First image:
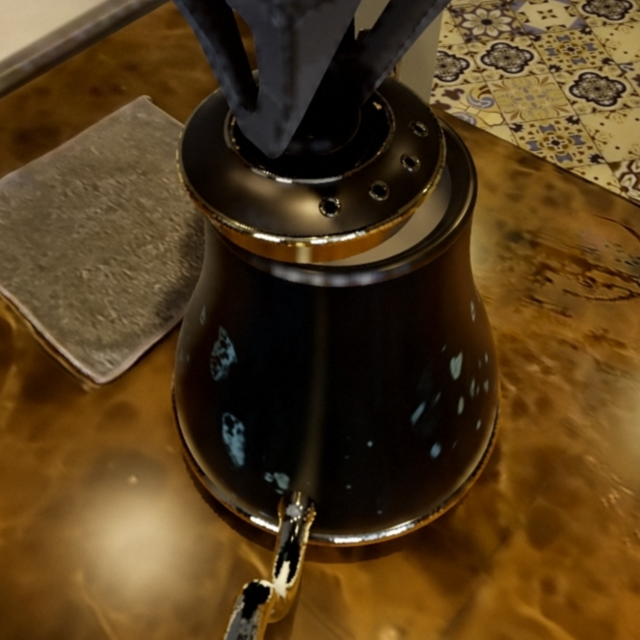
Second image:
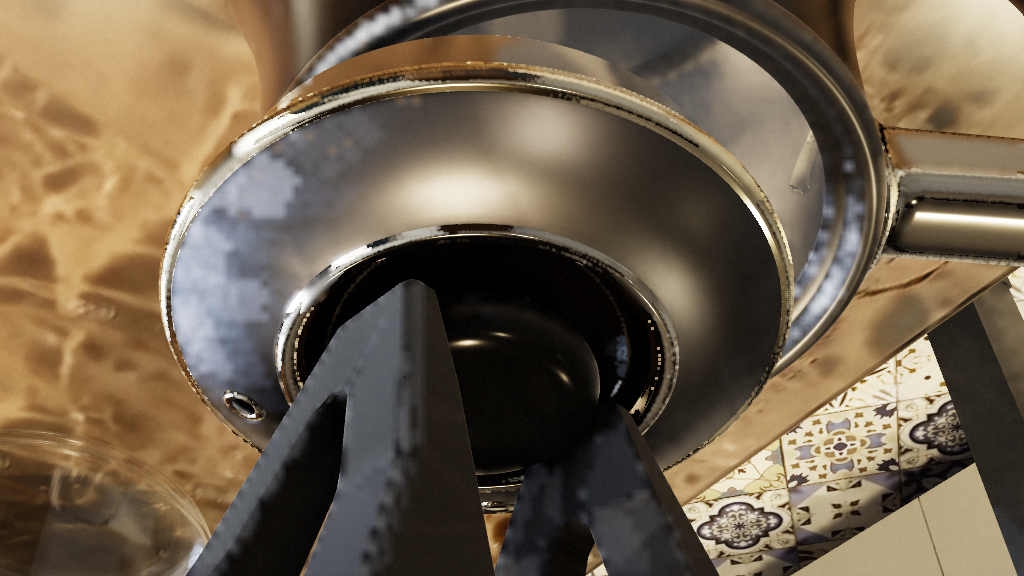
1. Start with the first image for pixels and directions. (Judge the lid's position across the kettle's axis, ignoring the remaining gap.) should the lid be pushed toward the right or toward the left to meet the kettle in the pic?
toward the right

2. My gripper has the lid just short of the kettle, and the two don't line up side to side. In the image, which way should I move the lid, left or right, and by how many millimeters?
Right, 8.6 mm

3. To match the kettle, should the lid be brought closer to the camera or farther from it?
Farther
